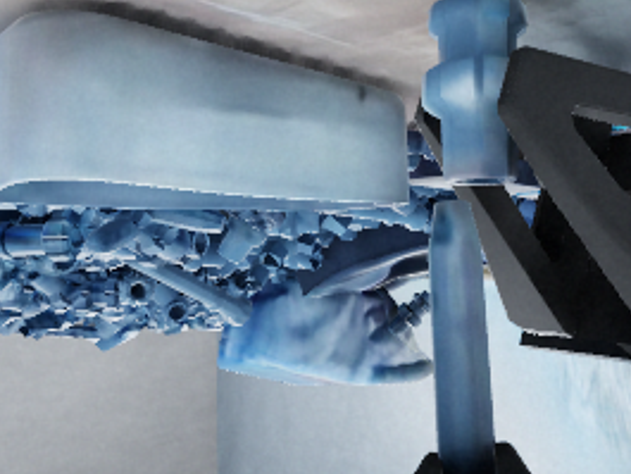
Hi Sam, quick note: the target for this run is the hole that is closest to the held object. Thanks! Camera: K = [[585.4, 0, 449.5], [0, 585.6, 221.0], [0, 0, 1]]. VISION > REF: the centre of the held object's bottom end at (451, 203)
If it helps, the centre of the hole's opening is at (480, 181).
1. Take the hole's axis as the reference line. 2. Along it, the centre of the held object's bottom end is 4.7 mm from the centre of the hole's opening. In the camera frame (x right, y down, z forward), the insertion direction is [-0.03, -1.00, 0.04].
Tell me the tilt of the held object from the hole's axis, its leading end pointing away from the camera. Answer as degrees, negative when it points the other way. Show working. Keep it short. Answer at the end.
If it were straight, the held object would be seen about 86° from end-on
It's seen about 79° from end-on
Its rear end leans 86 - 79 = 7° towards the camera, so its leading end points away from the camera
So: +7
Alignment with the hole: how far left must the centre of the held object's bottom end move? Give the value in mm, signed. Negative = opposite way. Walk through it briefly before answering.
Leading end at (451, 203), hole at (480, 181)
Gap along the axis ≈ 4.7 mm
Pushed straight in, it lands at (451, 179)
Its miss has a component of 29.5 px left
Scale that way ≈ 5.04 px/mm
Offset = 29.5 / 5.04 = 5.9 mm
So: -5.9
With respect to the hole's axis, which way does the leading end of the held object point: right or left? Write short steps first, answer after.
Leading end at (451, 203)
30 mm back along its center line: (461, 362)
If it were straight, that would be at (456, 359)
The difference has a component of 5.4 px right
At about 5.3 px/mm, that's 5.4 / 5.3 = 1.0 mm
Its rear end leans asin(1.0 / 30) = 2° that way, so its leading end points left
So: left
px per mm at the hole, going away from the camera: 0.6
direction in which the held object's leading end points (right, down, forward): [-0.06, -0.99, 0.16]
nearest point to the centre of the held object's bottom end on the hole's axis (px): (481, 204)
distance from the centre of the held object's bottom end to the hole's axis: 7.9 mm
